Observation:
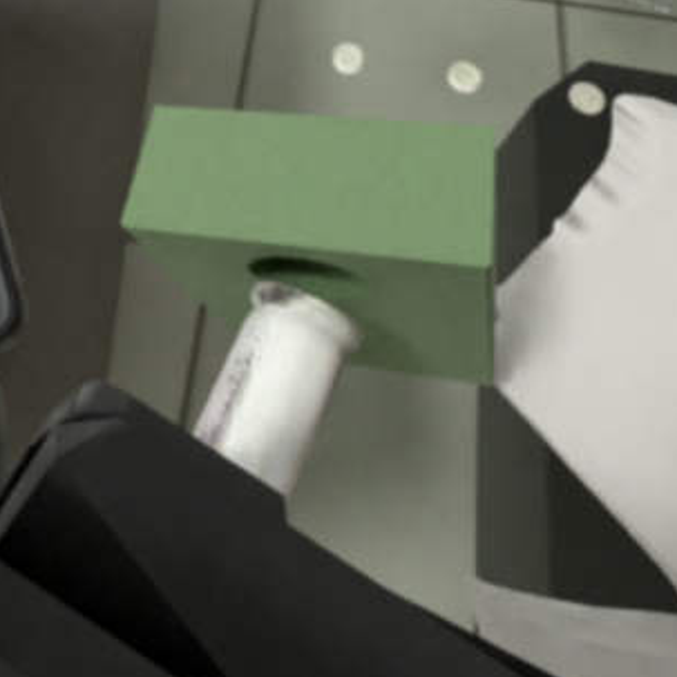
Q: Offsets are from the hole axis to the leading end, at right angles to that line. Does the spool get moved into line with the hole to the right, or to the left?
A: left

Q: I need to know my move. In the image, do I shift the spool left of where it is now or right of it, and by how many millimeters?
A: Left of it, 0.9 mm

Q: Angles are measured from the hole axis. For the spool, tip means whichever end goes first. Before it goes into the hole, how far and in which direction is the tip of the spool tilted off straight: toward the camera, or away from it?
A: 3° toward the camera

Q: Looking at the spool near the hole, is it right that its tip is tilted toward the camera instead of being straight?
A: Yes

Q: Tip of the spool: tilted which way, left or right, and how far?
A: 14° to the right
